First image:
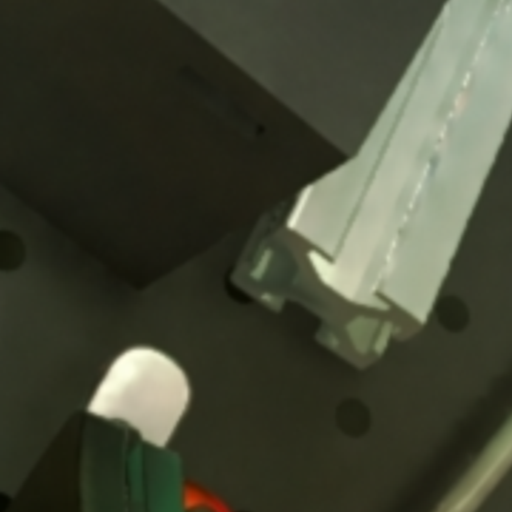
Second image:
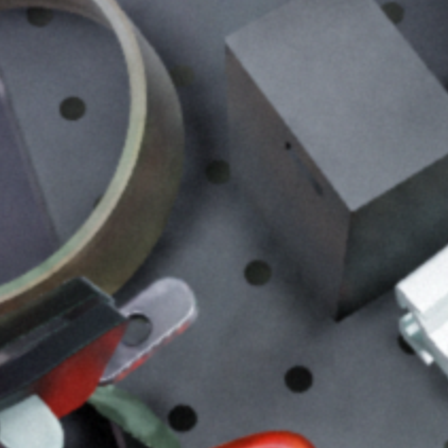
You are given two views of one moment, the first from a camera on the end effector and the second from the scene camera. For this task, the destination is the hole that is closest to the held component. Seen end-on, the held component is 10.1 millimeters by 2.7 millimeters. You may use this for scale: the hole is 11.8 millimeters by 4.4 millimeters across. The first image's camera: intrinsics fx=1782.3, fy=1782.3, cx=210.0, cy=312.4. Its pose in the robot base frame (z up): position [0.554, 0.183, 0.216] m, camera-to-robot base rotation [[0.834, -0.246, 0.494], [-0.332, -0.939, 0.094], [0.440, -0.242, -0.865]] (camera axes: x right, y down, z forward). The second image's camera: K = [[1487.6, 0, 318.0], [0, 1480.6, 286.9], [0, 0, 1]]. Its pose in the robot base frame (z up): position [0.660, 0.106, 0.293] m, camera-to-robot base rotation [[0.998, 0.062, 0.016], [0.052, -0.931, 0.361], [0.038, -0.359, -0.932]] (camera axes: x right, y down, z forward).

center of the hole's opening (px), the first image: (218, 103)
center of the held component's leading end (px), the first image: (164, 355)
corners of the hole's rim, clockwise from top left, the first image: (169, 77), (186, 63), (266, 129), (249, 141)
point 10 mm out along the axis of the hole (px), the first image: (176, 167)
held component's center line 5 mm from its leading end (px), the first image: (142, 395)
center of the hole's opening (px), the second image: (303, 168)
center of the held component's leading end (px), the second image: (190, 289)
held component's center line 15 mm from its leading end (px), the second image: (121, 342)
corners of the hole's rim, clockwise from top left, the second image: (285, 139), (322, 188), (321, 198), (285, 150)
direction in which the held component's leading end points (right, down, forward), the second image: [0.78, -0.61, 0.11]
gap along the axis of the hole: 30.3 mm
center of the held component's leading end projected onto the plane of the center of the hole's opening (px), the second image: (333, 202)
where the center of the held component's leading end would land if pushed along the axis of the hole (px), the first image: (292, 148)
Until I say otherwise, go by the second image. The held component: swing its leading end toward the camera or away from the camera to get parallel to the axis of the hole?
away
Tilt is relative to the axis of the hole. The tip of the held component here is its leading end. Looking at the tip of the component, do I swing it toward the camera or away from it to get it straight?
Away
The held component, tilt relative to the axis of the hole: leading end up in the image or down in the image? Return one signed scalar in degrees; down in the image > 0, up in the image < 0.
-7
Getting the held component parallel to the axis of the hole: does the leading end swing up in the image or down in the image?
down
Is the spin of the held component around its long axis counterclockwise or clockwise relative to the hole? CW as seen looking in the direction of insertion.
counterclockwise
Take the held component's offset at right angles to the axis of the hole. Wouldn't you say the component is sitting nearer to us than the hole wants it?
Yes
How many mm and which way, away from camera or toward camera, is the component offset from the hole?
5.6 mm toward the camera.
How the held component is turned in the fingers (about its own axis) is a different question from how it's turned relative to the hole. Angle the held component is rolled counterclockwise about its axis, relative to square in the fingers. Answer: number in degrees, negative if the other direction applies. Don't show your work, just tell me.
8
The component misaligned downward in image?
Yes
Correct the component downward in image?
No
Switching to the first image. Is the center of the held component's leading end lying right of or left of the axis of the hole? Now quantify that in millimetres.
right, 9.8 mm
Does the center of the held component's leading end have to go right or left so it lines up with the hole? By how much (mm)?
left, 9.8 mm
